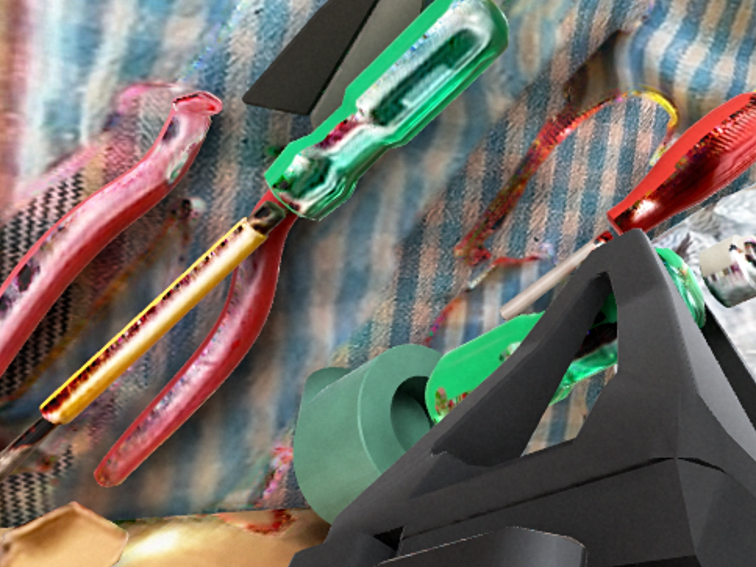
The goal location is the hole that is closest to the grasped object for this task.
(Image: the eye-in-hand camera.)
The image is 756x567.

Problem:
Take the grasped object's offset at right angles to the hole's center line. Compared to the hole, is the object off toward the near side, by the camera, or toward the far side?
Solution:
Toward the near side, 5.7 mm.
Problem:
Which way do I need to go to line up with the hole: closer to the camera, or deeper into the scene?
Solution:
Deeper into the scene.
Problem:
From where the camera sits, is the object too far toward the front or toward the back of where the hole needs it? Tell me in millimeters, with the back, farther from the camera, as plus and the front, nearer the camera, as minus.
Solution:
-5.7 mm
